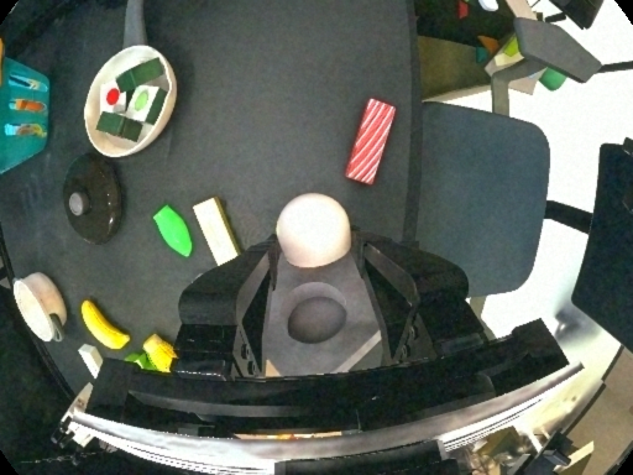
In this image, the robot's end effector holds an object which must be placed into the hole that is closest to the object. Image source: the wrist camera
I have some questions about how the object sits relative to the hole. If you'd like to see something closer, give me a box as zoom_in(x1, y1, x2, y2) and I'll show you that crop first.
zoom_in(200, 160, 440, 400)
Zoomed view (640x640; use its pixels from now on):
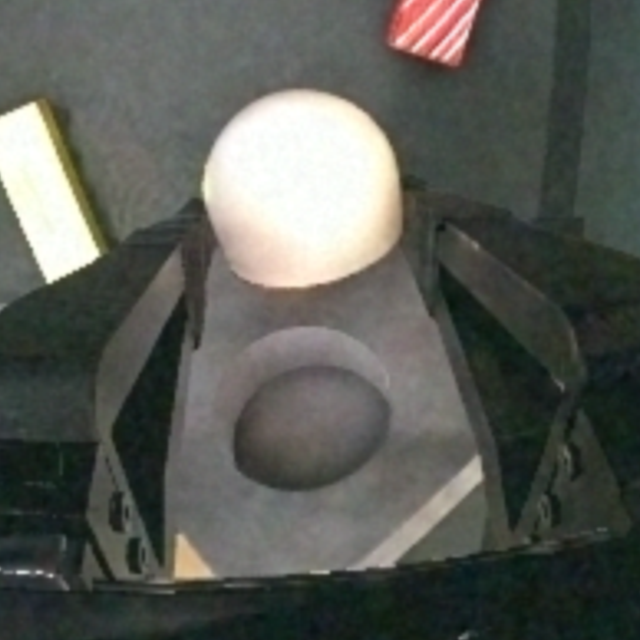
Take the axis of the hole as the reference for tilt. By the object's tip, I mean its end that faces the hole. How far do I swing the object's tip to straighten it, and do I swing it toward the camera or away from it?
22.5°, away from the camera
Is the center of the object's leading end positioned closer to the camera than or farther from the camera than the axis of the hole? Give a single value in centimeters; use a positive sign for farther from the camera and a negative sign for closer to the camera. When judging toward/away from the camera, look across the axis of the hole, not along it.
2.03
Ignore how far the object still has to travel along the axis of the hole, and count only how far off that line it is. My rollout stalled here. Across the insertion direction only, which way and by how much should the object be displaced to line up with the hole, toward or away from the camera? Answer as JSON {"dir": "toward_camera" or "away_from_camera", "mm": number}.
{"dir": "toward_camera", "mm": 20.3}
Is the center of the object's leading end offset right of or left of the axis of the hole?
right
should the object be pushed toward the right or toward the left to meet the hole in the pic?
toward the left
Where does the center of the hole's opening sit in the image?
(300, 404)
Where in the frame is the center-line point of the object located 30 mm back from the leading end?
(282, 105)
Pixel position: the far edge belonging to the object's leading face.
(300, 206)
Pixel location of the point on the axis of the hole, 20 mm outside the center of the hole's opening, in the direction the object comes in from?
(284, 362)
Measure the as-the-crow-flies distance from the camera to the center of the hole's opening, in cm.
15.7 cm
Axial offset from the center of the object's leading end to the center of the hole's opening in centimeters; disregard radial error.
2.85 cm
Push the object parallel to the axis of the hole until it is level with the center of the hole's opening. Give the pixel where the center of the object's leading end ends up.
(332, 315)
